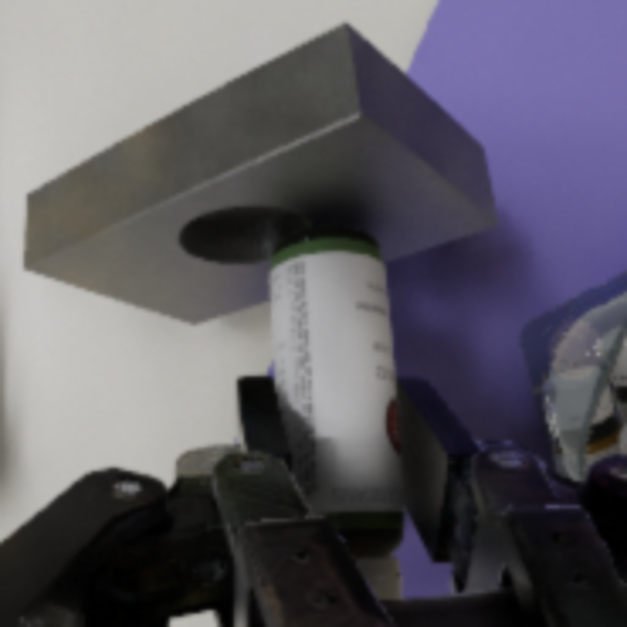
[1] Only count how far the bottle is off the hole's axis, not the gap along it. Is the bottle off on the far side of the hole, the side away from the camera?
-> Yes
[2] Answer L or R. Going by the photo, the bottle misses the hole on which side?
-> R
